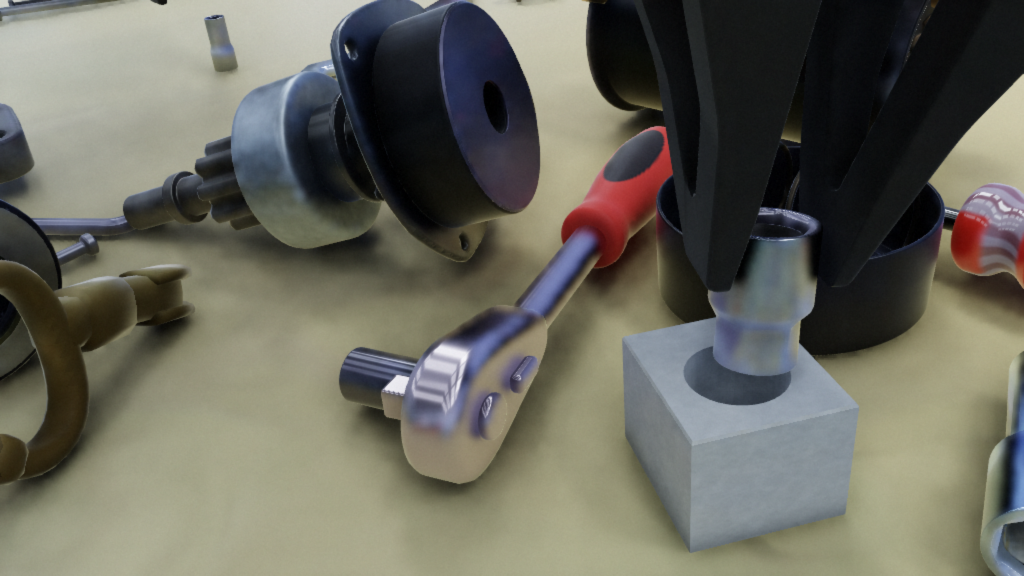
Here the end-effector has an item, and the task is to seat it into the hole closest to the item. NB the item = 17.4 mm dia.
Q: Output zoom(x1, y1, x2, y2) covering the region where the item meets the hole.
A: zoom(600, 180, 860, 440)
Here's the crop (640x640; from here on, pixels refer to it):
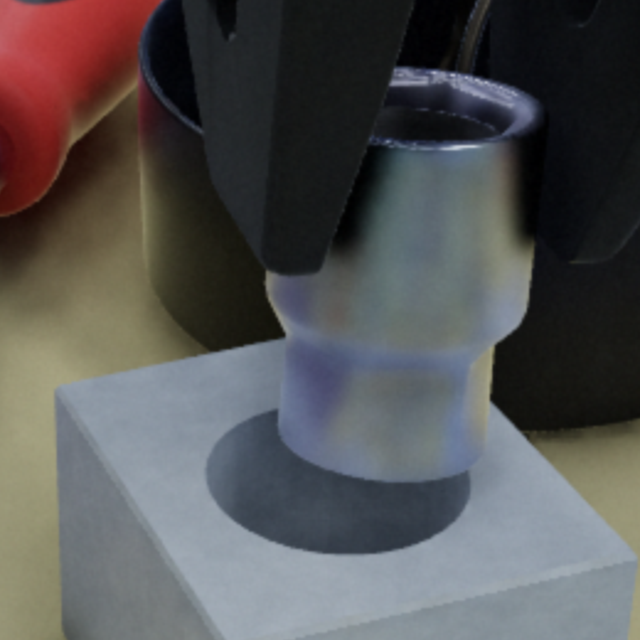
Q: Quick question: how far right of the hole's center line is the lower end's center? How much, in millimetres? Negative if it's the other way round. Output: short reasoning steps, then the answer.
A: Lower end at (380, 437), hole at (336, 475)
Gap along the axis ≈ 1.4 mm
Pushed straight in, it lands at (379, 453)
Its miss has a component of 42.2 px right
Scale that way ≈ 14.61 px/mm
Offset = 42.2 / 14.61 = 2.9 mm
Final answer: +2.9
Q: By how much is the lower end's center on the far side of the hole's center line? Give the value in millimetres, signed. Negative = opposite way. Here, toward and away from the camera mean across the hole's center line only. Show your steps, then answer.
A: Lower end at (380, 437), hole at (336, 475)
Gap along the axis ≈ 1.4 mm
Pushed straight in, it lands at (379, 453)
Its miss has a component of 25.3 px away from the camera
Scale that way ≈ 8.2 px/mm
Offset = 25.3 / 8.2 = 3.1 mm
Final answer: +3.1
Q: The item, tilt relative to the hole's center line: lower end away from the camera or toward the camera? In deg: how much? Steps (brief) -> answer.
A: Lower end at (380, 437)
20 mm back along its center line: (406, 170)
If it were straight, that would be at (394, 189)
The difference has a component of 22.3 px away from the camera
At about 7.09 px/mm, that's 22.3 / 7.09 = 3.1 mm
Its top leans asin(3.1 / 20) = 9° that way, so its lower end points toward the camera
Final answer: toward, 9°
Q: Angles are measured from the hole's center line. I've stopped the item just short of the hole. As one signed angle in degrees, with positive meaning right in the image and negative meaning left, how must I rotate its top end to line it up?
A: -2°
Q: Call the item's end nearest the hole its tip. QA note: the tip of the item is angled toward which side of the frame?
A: Left
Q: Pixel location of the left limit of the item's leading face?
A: (277, 427)
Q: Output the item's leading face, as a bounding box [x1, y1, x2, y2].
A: [277, 394, 485, 483]
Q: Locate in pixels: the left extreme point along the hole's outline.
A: (205, 466)
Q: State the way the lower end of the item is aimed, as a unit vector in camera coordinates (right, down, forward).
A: [0.01, 0.93, 0.37]
